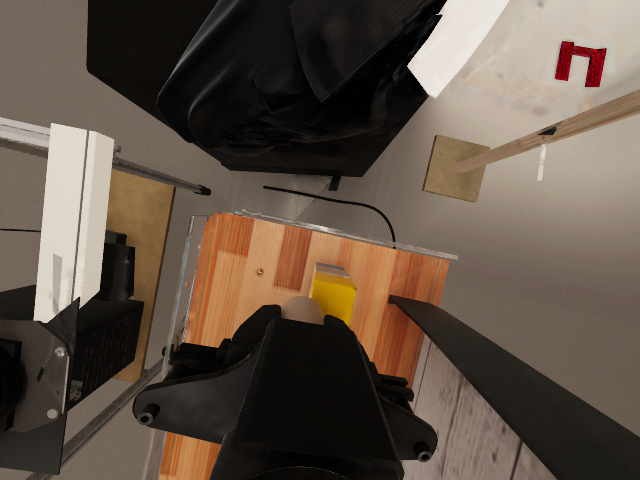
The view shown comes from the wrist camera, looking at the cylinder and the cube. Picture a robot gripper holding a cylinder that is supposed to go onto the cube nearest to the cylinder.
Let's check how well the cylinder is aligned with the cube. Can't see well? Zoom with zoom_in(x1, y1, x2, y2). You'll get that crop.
zoom_in(180, 220, 390, 430)
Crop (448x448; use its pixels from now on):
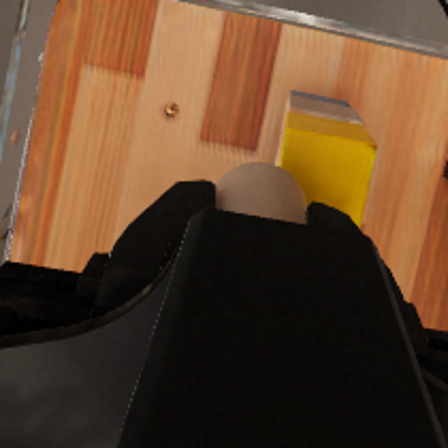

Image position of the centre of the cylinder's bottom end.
[257, 205]

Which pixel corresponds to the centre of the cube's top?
[324, 179]

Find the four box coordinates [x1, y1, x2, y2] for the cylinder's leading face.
[208, 160, 306, 249]

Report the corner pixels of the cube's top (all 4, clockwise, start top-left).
[287, 128], [378, 144], [361, 230], [270, 214]

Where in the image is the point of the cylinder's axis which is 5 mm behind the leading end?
[256, 215]

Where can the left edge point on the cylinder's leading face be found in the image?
[208, 208]

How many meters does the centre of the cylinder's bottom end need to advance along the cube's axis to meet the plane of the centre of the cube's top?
0.0097 m

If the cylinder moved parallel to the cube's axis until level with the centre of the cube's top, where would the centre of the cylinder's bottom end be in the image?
[259, 194]

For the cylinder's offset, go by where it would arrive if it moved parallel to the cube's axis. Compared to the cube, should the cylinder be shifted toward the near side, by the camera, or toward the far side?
Toward the near side, 3.3 mm.

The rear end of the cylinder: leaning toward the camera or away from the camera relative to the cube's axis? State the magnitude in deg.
Away, 9 degrees

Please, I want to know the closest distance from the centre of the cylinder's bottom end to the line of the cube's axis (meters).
0.0213 m

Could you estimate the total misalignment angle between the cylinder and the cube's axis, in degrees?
9 degrees
